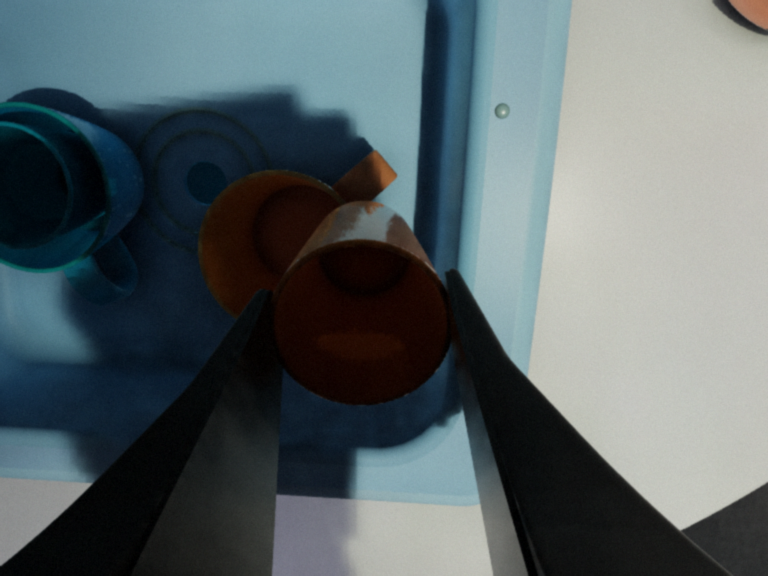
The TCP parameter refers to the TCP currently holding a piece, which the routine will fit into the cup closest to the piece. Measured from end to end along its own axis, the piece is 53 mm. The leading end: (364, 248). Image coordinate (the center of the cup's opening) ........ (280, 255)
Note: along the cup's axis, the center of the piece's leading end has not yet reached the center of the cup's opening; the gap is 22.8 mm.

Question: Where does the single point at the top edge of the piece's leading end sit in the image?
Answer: (363, 199)
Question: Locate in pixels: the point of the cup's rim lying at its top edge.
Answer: (276, 174)
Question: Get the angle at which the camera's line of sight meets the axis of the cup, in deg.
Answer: 18
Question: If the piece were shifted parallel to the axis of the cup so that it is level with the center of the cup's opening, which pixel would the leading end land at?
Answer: (369, 235)
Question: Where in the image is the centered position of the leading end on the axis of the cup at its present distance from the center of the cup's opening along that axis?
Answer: (264, 271)
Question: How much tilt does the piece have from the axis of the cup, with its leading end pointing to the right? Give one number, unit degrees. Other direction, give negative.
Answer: -4
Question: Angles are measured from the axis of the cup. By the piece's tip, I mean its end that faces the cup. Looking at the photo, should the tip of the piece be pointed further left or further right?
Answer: It should be pointed further right.
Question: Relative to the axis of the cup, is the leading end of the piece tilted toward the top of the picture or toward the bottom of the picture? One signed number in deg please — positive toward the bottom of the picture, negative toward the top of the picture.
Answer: -8
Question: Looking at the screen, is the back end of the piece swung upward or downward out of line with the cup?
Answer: downward
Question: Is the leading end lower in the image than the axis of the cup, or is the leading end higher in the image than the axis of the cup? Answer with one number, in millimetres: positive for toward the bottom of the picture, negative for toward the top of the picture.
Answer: -7.5
